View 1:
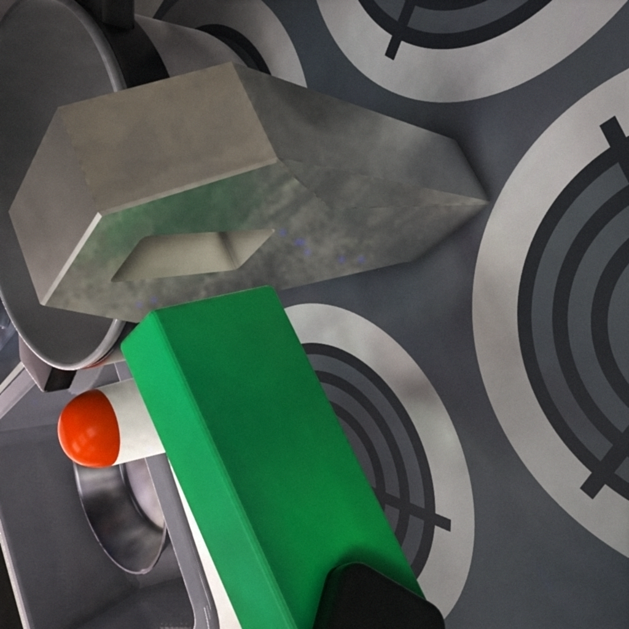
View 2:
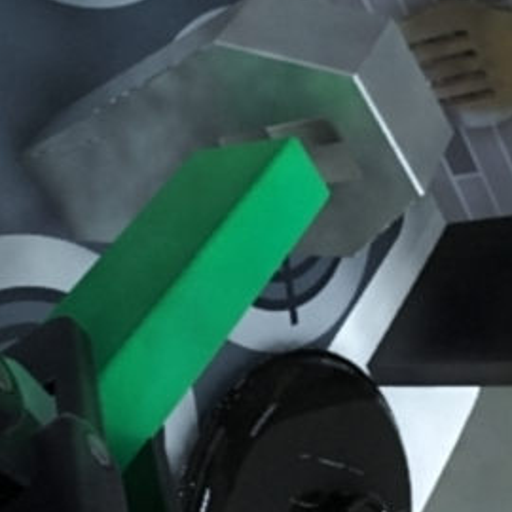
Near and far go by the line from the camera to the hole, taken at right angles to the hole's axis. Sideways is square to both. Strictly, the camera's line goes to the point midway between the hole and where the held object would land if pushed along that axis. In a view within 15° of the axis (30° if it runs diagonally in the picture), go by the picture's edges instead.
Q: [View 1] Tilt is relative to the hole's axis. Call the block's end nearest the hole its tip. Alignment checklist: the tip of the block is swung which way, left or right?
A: left
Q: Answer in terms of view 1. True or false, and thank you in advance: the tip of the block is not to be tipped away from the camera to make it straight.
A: False
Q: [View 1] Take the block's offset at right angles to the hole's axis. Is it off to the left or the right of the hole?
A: left
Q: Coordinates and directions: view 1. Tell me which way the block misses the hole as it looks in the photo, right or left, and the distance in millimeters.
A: Left, 3.8 millimeters
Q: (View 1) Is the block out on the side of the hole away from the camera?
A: Yes
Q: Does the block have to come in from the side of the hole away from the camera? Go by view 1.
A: Yes
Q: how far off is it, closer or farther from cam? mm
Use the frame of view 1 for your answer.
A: farther, 2.7 mm
